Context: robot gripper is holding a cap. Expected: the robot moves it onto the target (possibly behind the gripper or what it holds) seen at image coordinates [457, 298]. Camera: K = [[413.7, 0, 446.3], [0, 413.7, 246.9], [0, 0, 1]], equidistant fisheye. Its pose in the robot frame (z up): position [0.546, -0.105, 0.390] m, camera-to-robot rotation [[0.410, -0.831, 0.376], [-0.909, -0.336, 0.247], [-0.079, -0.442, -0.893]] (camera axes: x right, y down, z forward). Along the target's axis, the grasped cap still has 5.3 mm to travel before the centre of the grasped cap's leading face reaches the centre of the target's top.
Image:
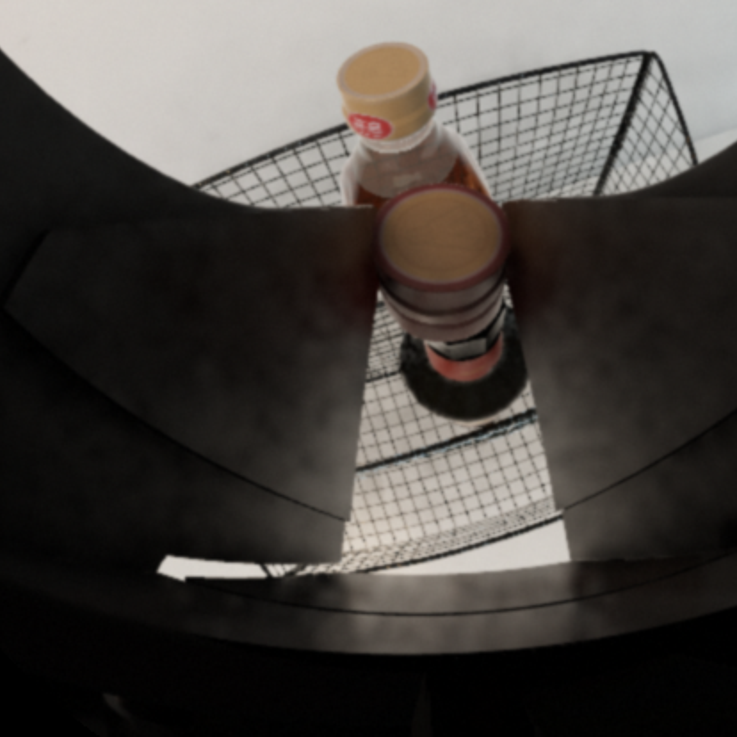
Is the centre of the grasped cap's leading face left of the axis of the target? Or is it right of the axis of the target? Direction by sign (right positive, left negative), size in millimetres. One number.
-3.4
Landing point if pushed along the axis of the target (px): (444, 297)
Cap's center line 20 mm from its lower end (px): (440, 243)
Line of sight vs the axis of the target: 19°
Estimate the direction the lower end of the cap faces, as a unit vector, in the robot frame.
[-0.21, -0.03, -0.98]
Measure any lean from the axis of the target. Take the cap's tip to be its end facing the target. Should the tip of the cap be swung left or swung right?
It should be swung right.
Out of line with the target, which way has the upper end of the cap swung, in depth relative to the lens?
Away from the lens
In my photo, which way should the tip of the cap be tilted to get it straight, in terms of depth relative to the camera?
Away from the camera
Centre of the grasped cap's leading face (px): (443, 291)
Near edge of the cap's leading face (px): (454, 344)
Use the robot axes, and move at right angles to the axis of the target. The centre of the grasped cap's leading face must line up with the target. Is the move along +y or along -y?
-y
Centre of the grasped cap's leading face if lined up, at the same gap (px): (456, 291)
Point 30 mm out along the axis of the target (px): (449, 251)
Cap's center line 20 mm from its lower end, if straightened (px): (435, 259)
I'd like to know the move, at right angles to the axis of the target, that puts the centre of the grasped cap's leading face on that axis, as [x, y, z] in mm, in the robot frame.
[1.2, -3.4, 0.0]
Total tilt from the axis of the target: 12°
